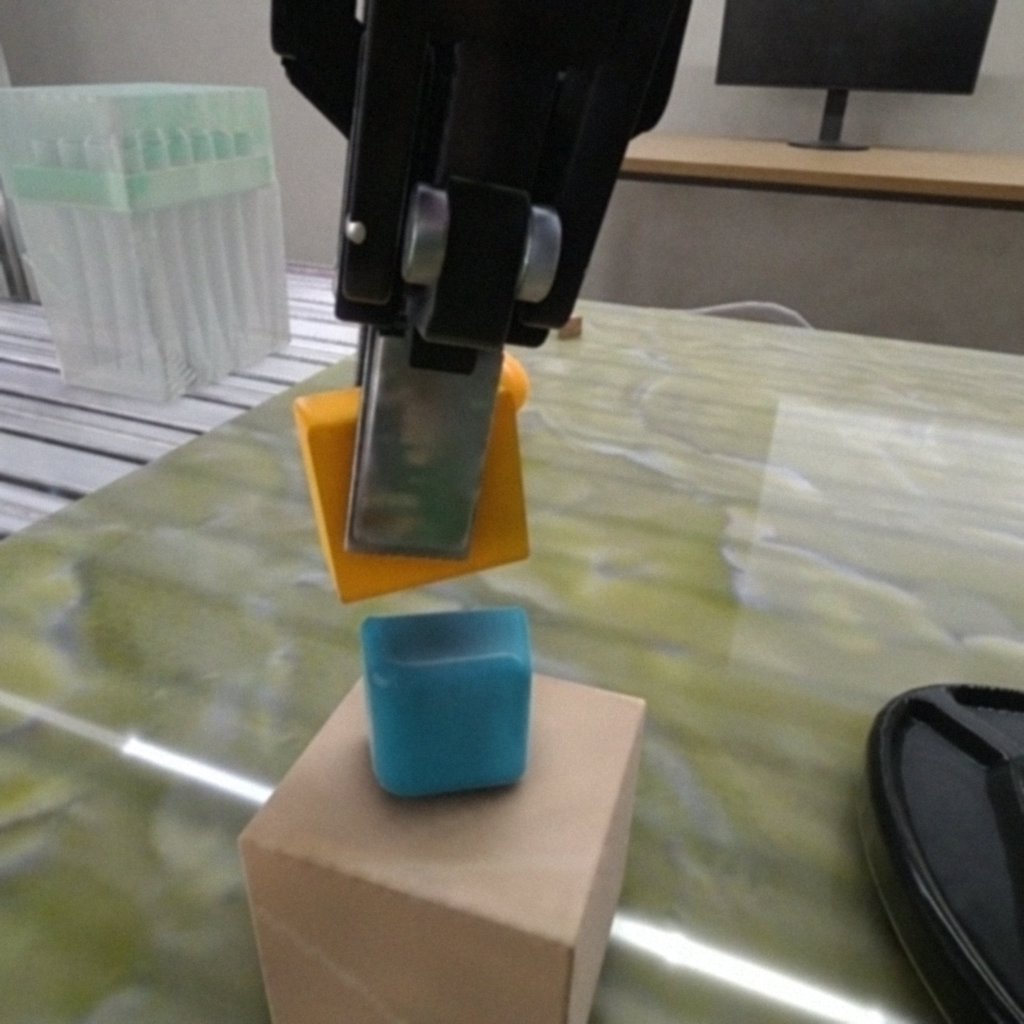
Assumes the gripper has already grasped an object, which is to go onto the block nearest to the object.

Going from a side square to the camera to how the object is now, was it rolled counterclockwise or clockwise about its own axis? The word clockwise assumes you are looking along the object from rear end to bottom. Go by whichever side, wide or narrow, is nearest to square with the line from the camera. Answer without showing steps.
Counterclockwise
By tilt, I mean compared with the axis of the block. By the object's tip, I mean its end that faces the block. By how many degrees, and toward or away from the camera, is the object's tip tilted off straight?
6 degrees, toward the camera.
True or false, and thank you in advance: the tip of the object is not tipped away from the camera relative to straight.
True
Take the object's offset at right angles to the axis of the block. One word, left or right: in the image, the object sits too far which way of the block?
left
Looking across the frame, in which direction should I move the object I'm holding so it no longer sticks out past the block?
To the right.
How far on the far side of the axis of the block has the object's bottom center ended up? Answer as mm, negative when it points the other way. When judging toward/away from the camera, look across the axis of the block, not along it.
8
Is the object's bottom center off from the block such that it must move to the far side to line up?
No
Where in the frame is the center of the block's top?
[448, 637]
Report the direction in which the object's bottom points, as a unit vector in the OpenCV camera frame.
[0.10, 0.91, 0.40]
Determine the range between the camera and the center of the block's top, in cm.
15.2 cm
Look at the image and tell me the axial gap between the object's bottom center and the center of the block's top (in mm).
11 mm
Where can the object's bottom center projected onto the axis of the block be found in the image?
[447, 585]
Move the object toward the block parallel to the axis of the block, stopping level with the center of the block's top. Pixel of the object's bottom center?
[427, 612]
